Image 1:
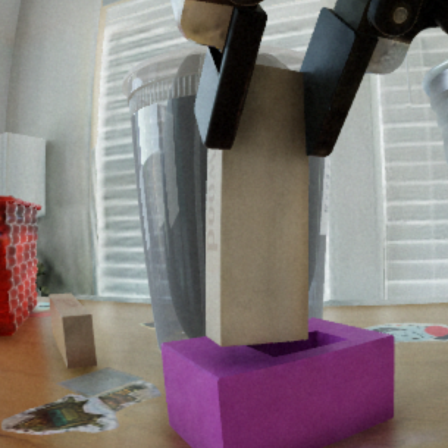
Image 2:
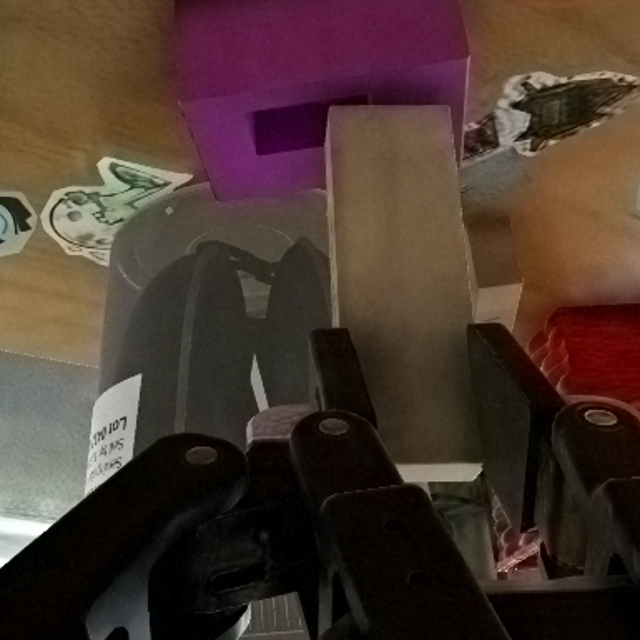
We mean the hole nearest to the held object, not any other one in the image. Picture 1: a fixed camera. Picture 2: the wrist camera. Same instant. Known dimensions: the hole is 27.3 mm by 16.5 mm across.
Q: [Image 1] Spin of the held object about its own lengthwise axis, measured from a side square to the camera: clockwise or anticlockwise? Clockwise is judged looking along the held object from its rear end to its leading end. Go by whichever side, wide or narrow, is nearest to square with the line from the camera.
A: Anticlockwise
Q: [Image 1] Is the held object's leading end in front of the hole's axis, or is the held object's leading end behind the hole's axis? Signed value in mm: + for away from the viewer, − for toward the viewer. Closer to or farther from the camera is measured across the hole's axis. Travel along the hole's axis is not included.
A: -11.1
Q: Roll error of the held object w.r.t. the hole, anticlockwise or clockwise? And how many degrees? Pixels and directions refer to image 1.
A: 8.9° clockwise
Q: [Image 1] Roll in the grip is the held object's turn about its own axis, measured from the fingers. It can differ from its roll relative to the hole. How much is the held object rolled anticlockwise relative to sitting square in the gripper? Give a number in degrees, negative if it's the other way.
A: 1.1
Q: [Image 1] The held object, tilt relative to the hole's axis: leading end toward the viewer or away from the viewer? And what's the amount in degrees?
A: 2.9° toward
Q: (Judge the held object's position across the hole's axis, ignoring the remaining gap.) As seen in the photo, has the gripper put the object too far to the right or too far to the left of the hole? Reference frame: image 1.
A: It has put it too far to the left.
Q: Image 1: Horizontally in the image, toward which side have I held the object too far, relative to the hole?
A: The left.
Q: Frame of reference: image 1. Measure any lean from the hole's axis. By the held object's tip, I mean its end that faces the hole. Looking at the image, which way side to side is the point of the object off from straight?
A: Left
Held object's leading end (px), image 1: (256, 338)
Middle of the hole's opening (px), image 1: (297, 342)
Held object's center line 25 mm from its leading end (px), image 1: (256, 249)
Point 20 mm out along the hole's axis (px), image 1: (295, 278)
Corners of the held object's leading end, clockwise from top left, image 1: (205, 336), (286, 331), (309, 339), (220, 347)
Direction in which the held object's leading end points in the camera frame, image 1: [0.00, 1.00, -0.09]
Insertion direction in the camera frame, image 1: [0.04, 1.00, -0.04]
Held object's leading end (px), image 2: (385, 124)
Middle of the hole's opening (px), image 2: (311, 126)
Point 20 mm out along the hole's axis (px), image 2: (320, 203)
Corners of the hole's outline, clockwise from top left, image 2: (244, 112), (370, 93), (374, 138), (256, 156)
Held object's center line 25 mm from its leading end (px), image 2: (393, 226)
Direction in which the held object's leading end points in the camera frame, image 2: [-0.01, -0.91, 0.41]
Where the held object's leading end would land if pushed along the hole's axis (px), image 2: (382, 107)
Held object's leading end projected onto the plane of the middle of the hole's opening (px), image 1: (257, 354)
